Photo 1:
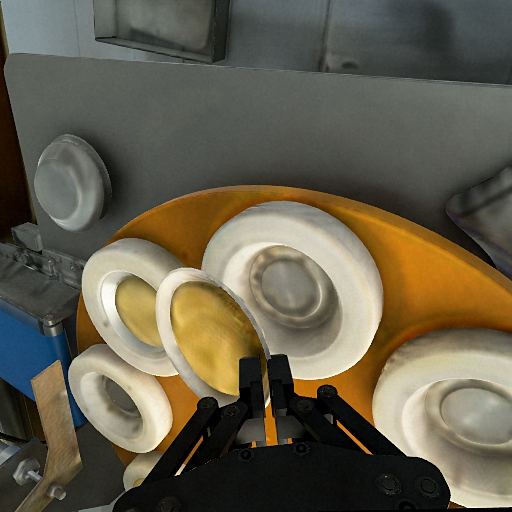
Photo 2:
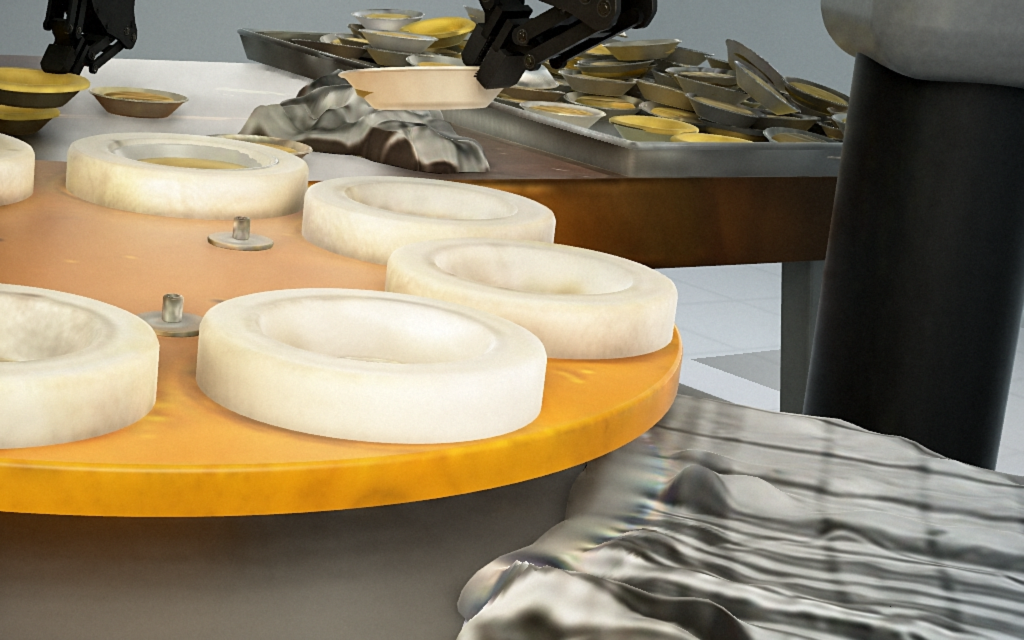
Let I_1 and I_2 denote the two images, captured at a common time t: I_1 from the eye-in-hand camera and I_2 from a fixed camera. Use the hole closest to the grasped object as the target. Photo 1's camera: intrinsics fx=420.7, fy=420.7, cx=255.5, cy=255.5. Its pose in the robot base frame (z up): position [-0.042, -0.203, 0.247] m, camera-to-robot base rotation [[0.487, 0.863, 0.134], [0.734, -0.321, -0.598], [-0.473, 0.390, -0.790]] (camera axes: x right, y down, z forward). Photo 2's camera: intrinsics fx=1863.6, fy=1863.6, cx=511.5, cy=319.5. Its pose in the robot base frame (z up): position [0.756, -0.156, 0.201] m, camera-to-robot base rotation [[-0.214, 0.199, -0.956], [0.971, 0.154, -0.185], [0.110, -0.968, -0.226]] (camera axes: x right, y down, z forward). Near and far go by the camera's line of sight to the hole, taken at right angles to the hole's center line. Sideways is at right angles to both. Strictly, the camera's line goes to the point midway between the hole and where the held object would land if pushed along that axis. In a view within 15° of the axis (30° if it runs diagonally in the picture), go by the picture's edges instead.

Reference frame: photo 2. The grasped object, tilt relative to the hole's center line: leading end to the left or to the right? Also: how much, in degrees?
7° right
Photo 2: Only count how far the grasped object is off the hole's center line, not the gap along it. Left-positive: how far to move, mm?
-4.2 mm
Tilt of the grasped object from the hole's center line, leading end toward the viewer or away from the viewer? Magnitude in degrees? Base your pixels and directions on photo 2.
9° toward
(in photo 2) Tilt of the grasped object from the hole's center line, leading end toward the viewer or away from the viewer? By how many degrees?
9° toward
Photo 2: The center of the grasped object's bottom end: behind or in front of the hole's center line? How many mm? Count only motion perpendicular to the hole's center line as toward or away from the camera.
8.5 mm behind
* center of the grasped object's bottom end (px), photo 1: (229, 330)
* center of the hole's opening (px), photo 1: (279, 303)
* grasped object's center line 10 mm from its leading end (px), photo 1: (214, 340)
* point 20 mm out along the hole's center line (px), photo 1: (262, 322)
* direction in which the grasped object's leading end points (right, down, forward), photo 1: [0.64, -0.33, 0.70]
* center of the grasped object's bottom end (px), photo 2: (430, 108)
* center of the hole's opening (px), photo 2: (431, 201)
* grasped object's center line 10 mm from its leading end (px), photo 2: (430, 83)
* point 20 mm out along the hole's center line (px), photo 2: (436, 153)
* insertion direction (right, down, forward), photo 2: [-0.11, 0.97, 0.23]
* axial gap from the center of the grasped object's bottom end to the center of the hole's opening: 37.5 mm
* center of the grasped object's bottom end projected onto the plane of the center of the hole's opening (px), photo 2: (421, 197)
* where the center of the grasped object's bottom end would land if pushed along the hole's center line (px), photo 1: (264, 294)
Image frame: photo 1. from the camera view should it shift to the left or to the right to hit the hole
to the right
